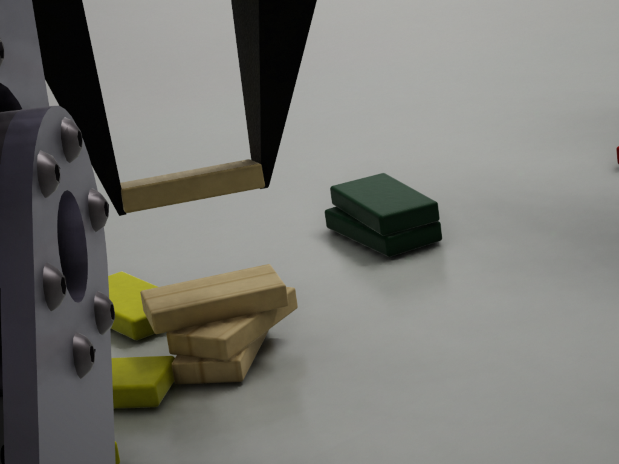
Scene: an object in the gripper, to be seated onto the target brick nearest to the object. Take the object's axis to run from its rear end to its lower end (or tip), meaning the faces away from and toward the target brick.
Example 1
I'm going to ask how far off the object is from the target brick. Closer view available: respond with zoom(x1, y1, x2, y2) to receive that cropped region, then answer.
zoom(10, 110, 310, 410)
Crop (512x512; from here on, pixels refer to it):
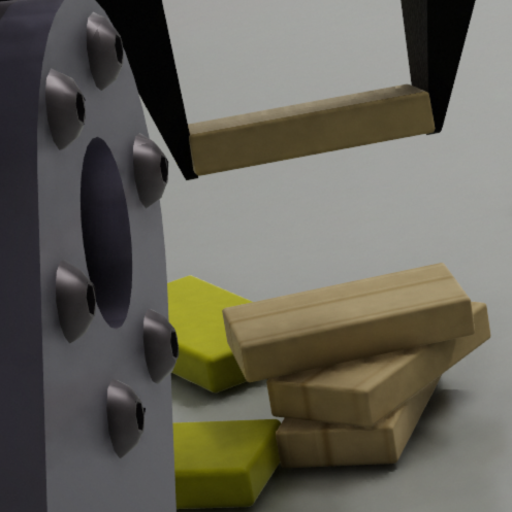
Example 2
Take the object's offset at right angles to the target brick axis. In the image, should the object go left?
No
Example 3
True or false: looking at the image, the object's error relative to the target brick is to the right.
False
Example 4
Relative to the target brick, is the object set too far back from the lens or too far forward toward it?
Too far forward toward the lens, 6 mm.
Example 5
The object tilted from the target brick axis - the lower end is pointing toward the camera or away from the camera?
Toward
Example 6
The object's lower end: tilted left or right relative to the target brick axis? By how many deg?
Right, 1°
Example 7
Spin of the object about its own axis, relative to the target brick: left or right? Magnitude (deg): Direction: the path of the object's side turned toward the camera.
Left, 2°
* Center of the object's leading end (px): (309, 149)
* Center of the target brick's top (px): (344, 302)
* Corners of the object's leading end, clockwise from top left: (185, 165), (416, 122), (436, 132), (196, 177)
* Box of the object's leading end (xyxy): [185, 122, 436, 177]
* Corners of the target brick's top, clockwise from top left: (219, 307), (444, 260), (472, 297), (239, 347)
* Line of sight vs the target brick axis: 70°
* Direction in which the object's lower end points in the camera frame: [0.16, 0.98, 0.13]
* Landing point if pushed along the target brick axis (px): (336, 317)
